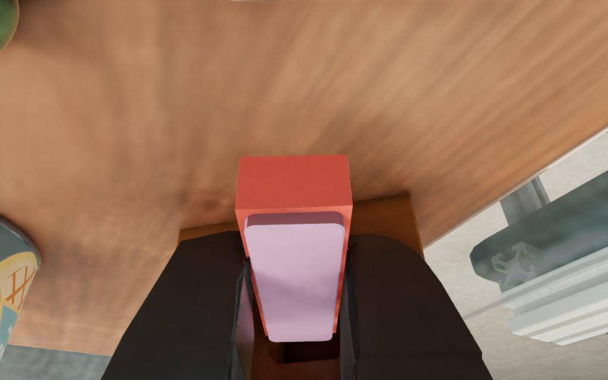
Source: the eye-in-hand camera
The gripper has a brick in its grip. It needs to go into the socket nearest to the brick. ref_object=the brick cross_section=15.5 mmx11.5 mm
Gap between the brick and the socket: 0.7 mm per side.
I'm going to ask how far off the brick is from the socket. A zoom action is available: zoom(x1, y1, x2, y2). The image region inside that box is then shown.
zoom(80, 30, 430, 380)
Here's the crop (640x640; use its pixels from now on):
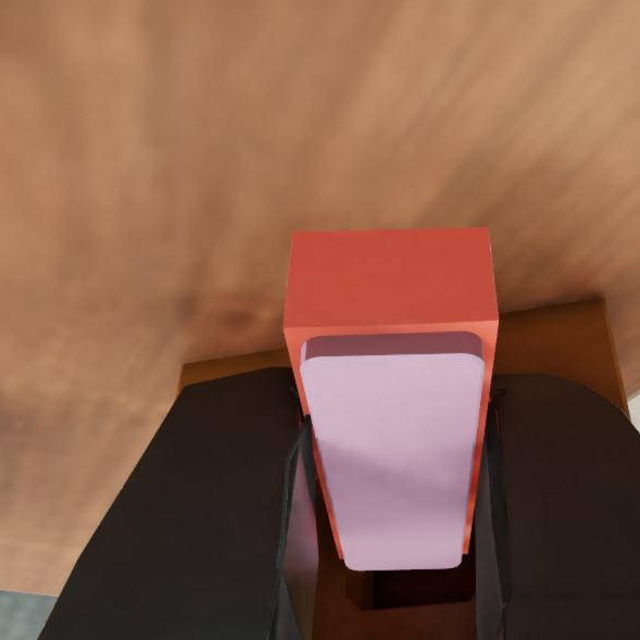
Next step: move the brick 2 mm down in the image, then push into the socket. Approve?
Not yet. Tilt the brick's tail end 13° left, pivoting on its leading end. Then make that move, and slide it straight in.
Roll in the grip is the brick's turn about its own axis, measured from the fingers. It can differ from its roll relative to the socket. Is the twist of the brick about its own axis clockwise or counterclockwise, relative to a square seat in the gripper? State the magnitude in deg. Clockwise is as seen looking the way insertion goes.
1° counterclockwise
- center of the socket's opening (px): x=410, y=552
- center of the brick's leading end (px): x=403, y=526
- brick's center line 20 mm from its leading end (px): x=399, y=453
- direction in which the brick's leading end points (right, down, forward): [0.01, 0.62, 0.79]
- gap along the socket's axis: 3 mm
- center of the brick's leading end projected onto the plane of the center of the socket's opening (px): x=409, y=534
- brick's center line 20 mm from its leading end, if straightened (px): x=354, y=458
